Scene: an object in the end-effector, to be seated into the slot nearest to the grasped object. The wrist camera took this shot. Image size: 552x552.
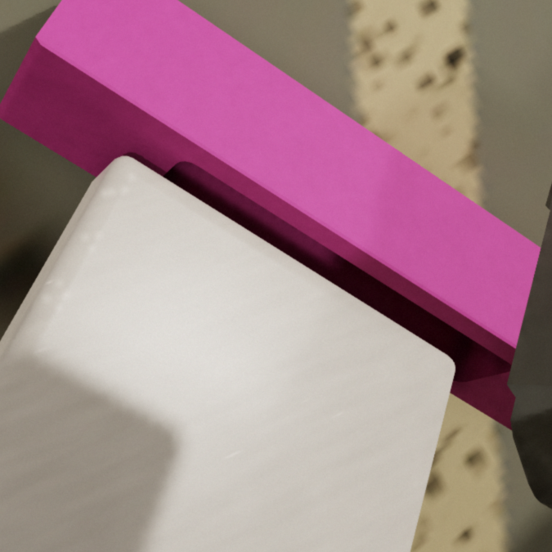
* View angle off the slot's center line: 62 deg
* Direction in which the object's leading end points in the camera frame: [0.37, -0.78, 0.51]
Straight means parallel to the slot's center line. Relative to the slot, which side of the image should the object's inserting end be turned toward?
Left
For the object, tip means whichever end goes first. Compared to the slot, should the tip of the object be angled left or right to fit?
Left.
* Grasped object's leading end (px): [281, 268]
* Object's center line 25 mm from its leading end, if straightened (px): [241, 379]
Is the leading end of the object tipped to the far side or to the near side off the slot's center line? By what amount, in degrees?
Near side, 4 deg
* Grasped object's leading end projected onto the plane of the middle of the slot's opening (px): [286, 256]
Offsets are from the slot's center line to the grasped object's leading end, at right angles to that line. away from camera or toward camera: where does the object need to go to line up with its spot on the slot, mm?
away from camera, 3.4 mm
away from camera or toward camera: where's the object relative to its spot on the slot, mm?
toward camera, 3.4 mm
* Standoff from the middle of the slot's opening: 3.0 mm
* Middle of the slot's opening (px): [334, 281]
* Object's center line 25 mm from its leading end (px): [236, 381]
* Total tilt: 5 deg
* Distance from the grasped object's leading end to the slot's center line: 11.6 mm
